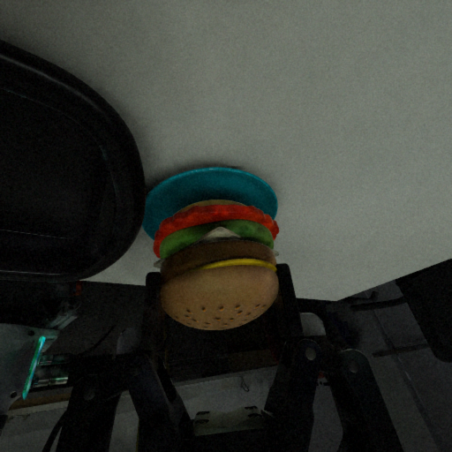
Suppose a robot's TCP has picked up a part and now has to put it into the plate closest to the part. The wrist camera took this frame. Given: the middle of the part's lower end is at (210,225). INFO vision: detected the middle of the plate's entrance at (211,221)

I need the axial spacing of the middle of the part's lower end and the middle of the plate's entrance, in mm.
8.1
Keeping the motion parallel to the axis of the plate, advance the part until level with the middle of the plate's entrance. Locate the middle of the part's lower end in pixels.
(209,216)
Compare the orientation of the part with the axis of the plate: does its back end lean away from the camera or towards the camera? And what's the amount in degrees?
5° away
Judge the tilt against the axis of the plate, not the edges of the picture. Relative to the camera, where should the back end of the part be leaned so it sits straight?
Toward the camera
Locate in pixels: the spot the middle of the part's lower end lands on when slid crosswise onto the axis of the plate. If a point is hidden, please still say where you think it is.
(212,230)
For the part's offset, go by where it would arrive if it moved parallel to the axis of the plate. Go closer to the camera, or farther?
Farther.
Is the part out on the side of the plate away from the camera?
No
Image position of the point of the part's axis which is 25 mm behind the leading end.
(214,258)
